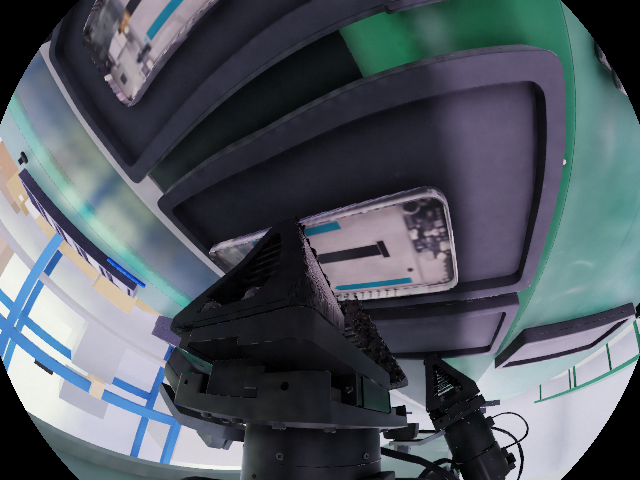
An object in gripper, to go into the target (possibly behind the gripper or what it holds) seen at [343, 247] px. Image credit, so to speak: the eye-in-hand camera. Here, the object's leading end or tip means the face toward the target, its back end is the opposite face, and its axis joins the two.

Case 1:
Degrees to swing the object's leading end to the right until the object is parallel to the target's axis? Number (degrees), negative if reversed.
-1
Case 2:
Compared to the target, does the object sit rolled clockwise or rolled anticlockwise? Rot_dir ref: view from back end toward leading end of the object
Anticlockwise
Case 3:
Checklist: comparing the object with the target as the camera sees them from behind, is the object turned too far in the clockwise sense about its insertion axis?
No
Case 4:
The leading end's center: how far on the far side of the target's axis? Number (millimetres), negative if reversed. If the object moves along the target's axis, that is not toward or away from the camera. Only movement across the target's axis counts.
19
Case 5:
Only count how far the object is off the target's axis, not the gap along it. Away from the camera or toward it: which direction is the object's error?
Away from the camera.
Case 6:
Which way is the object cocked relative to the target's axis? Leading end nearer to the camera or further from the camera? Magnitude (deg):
Further, 1°
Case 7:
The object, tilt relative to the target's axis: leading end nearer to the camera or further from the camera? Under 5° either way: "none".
none
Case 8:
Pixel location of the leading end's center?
(320, 262)
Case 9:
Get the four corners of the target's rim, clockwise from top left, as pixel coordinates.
(168, 210), (543, 78), (519, 283), (269, 304)
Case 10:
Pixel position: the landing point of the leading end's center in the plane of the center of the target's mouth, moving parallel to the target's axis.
(321, 260)
